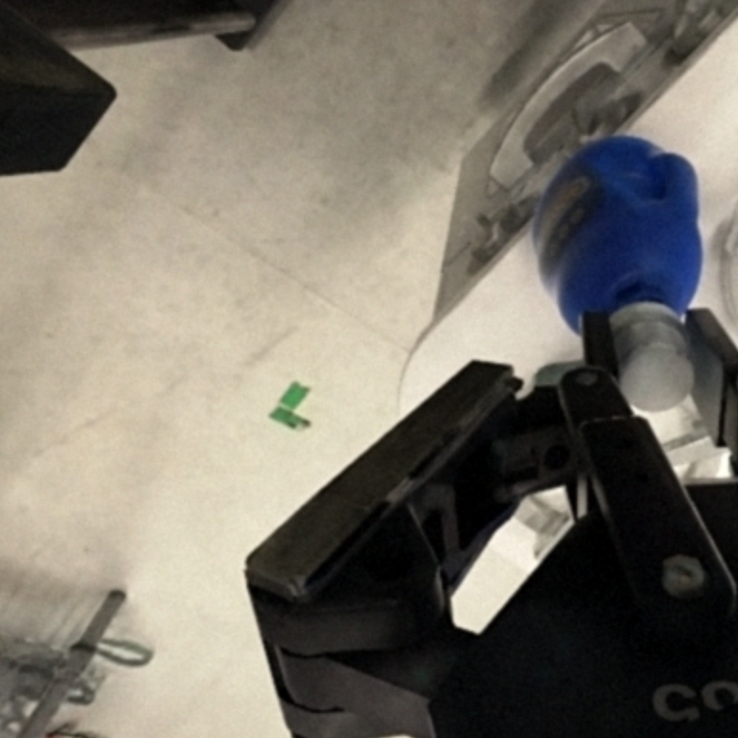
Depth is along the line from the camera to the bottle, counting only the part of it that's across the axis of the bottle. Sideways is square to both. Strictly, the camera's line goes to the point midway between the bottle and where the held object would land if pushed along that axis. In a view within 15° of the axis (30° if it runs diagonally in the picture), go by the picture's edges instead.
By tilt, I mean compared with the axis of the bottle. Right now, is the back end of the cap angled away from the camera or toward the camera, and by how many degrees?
Toward the camera, 5.9 degrees
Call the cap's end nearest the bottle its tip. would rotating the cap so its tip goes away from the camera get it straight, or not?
no
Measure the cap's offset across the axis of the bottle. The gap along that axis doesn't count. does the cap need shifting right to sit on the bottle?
yes
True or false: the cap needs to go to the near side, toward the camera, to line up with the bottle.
False
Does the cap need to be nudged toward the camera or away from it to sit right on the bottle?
Away from it
